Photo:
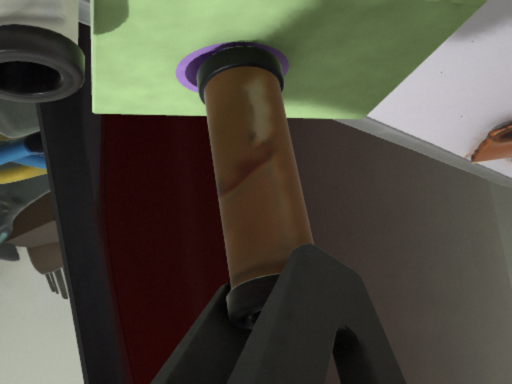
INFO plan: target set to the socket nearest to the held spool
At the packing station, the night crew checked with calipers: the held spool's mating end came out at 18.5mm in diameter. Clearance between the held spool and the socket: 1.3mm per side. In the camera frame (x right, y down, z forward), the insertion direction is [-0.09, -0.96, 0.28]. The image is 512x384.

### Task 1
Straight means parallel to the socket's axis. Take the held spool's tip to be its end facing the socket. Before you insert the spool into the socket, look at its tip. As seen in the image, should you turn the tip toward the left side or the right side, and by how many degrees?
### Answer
The right side, 2 degrees
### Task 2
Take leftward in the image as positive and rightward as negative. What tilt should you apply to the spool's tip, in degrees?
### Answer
-2°
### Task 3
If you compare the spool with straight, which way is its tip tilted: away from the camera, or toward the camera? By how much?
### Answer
Away from the camera, 11 degrees
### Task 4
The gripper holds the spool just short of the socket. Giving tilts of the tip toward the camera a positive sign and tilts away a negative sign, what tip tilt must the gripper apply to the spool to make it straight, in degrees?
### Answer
+11°
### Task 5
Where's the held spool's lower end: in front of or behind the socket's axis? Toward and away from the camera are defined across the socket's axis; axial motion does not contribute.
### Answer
In front
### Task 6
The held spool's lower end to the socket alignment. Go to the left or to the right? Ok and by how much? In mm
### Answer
Left, 1 mm
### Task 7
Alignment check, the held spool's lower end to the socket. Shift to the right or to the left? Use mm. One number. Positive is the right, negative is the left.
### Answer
-1
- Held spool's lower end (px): [239, 73]
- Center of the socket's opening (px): [232, 71]
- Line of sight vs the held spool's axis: 51°
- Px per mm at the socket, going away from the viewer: 2.1
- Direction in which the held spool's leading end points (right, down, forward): [-0.12, -0.88, 0.46]
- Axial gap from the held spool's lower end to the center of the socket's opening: 3 mm
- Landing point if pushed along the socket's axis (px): [238, 61]
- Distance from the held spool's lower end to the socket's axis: 5 mm
